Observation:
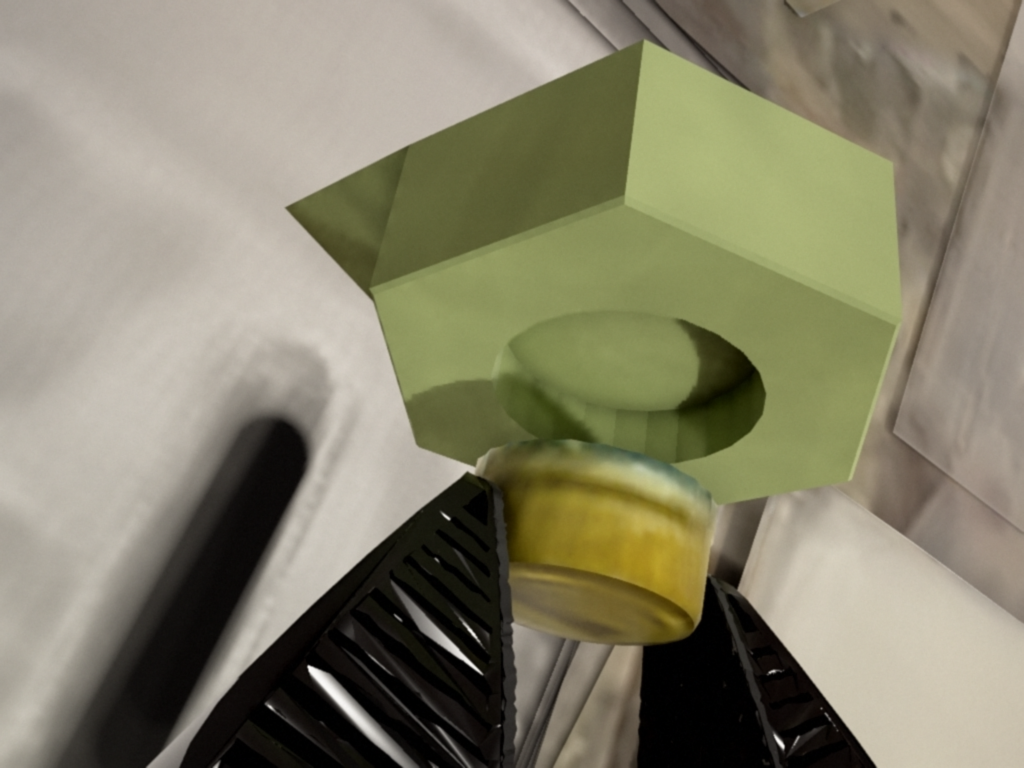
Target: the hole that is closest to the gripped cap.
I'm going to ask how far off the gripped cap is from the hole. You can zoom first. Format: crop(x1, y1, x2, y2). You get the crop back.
crop(424, 100, 1024, 700)
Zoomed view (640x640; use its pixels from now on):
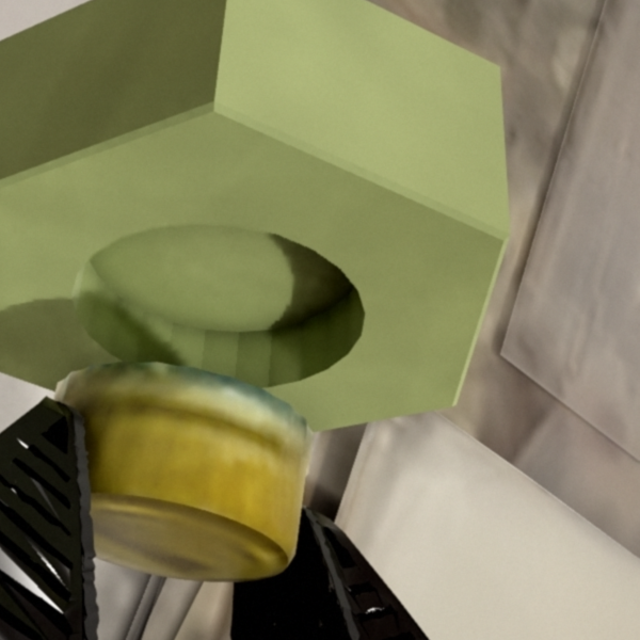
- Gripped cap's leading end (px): [181, 420]
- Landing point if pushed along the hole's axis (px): [192, 330]

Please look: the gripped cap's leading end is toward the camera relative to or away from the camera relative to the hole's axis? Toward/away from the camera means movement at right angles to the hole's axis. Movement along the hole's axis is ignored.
Away

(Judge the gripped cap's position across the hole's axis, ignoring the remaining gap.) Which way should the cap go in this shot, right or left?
It should go right.

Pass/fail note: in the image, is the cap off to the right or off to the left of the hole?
Off to the left
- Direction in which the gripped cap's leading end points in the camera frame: [0.20, -0.87, 0.45]
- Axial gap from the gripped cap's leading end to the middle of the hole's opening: 11.7 mm
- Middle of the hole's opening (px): [215, 314]

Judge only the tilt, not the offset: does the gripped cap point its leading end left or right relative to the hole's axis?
Right

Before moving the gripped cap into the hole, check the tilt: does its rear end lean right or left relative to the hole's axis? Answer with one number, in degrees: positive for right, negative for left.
-4
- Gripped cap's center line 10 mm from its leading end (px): [165, 508]

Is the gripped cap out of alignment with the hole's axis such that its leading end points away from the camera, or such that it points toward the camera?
Toward

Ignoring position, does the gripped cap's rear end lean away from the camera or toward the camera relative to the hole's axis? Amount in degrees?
Away, 7°
